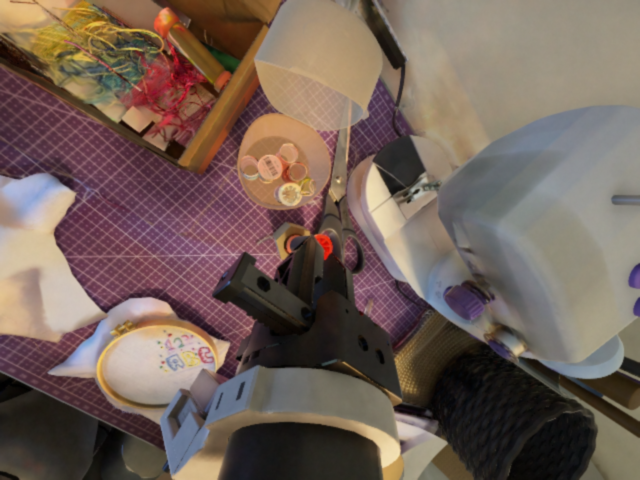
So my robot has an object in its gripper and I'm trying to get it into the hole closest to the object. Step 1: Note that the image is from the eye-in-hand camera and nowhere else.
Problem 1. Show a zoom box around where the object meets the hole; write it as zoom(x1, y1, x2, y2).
zoom(240, 200, 340, 300)
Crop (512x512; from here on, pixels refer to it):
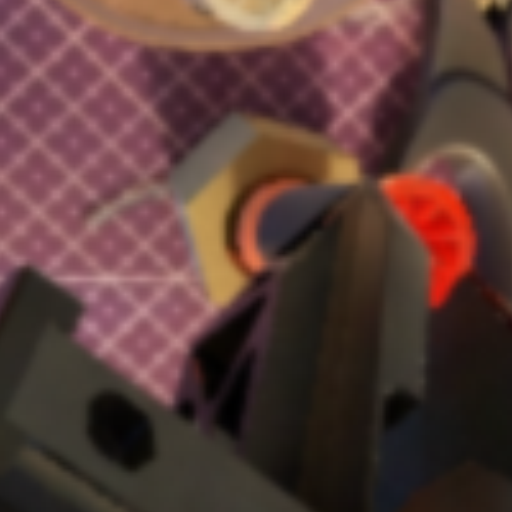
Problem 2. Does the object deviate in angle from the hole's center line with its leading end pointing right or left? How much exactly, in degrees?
Hard to tell from this view: probably between 30 degrees left and 15 degrees right. A closer look or another angle would help.
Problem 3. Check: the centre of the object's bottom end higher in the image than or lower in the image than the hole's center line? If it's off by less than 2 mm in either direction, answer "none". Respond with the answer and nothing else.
none
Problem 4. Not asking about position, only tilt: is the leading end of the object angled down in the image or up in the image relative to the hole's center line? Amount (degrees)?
Hard to tell from this view: somewhere between 23 degrees up and 21 degrees down. A closer look or another angle would help.
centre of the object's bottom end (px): [287, 233]
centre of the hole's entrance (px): [284, 231]
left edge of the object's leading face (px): [237, 236]
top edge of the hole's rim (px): [282, 171]
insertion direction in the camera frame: [-0.26, -0.18, 0.95]
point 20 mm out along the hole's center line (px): [303, 255]
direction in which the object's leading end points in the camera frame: [-0.42, 0.00, 0.91]
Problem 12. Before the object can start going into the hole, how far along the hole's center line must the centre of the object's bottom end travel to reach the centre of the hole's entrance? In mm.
Unclear at this size: roughly 0 to 7 mm. A closer look would help.
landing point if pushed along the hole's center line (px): [284, 229]
